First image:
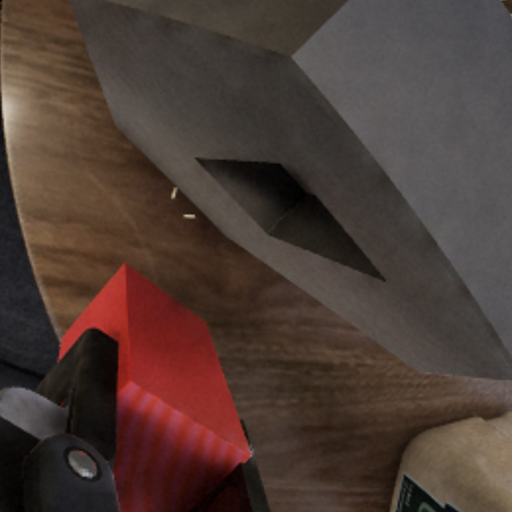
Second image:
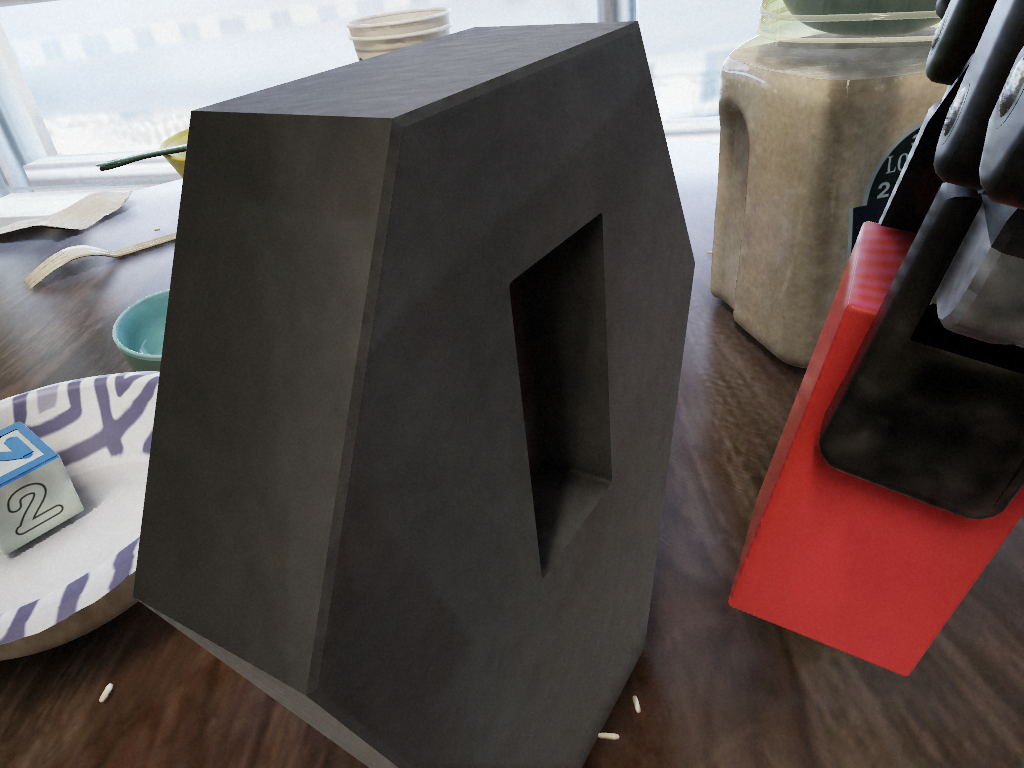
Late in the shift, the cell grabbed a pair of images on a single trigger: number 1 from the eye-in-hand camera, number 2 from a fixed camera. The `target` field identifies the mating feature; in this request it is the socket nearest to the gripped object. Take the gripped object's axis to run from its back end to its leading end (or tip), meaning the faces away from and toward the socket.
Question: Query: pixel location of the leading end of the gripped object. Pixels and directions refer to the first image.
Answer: [178, 343]
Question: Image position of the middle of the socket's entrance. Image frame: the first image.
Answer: [275, 208]
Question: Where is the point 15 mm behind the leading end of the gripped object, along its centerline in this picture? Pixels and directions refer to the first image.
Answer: [137, 388]
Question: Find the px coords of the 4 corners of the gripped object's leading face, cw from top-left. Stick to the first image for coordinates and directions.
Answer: [125, 261], [206, 321], [254, 457], [130, 380]
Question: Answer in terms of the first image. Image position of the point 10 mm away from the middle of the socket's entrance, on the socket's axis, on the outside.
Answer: [246, 240]
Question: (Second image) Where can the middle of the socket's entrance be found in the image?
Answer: [570, 403]
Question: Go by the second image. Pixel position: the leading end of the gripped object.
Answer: [790, 424]
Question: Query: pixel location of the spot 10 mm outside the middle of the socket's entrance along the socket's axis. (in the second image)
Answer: [621, 415]
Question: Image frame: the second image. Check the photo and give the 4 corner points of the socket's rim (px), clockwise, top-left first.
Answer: [508, 283], [602, 210], [612, 482], [542, 580]
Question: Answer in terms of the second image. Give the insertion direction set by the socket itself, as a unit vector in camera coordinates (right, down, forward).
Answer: [-0.85, -0.20, 0.48]
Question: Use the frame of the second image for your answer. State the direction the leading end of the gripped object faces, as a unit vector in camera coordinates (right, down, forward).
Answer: [-0.90, -0.31, 0.30]
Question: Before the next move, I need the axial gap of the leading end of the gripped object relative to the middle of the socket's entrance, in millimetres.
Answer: 37.7
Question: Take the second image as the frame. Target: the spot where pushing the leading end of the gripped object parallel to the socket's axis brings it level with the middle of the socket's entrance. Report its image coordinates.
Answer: [579, 377]
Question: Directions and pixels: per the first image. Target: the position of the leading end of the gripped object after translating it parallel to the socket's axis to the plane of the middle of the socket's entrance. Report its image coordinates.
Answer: [292, 222]
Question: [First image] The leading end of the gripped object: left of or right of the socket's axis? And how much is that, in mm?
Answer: 4.9 mm right
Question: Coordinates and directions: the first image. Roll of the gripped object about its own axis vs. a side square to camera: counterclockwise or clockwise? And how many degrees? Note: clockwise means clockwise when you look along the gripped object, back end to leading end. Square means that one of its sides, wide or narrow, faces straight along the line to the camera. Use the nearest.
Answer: 23.3 deg clockwise
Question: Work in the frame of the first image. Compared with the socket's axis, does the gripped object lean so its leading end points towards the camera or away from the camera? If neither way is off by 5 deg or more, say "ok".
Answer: towards
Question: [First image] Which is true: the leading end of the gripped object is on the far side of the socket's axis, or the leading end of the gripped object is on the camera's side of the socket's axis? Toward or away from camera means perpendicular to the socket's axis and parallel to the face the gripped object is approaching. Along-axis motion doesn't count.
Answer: camera's side
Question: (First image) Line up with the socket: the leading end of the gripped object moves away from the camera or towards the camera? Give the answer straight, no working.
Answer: away
